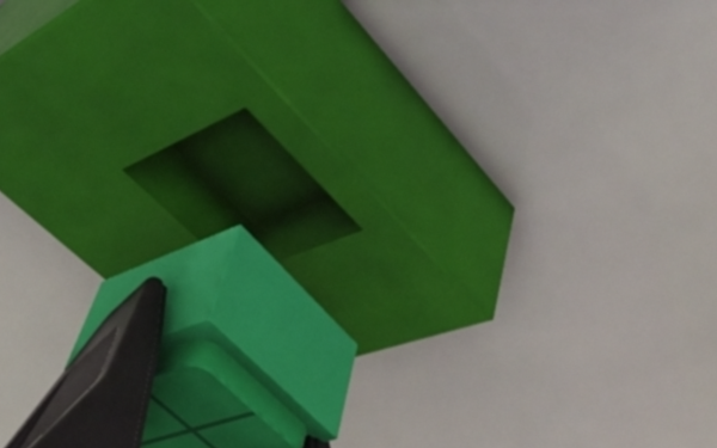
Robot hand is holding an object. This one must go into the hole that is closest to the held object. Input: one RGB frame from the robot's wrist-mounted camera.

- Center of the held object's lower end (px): [229, 312]
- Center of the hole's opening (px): [241, 199]
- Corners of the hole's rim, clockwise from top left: [121, 169], [245, 107], [363, 230], [237, 276]
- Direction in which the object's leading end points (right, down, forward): [0.21, -0.74, 0.64]
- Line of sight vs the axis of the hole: 50°
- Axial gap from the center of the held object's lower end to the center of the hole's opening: 3.4 cm
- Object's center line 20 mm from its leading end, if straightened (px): [191, 410]
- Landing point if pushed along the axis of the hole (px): [281, 174]
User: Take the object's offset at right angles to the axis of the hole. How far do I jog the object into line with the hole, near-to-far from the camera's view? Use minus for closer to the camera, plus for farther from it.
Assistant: +11 mm
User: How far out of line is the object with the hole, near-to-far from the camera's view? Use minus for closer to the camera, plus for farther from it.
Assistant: -11 mm
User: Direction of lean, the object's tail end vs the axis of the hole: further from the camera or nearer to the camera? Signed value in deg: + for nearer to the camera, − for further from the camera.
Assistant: 3
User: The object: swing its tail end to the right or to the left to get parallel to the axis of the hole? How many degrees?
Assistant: Left, 2°
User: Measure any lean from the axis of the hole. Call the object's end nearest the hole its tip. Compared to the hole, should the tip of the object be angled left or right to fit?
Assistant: Right.
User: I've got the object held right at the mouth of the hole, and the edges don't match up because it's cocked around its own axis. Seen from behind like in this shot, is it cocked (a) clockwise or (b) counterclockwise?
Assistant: a
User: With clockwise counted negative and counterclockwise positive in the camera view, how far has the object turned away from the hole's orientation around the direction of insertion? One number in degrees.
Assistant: -3°
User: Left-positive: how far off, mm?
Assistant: -5 mm
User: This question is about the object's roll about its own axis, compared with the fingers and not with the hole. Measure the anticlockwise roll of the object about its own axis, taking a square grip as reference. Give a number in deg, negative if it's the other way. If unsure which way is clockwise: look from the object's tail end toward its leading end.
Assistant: -9
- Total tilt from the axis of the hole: 4°
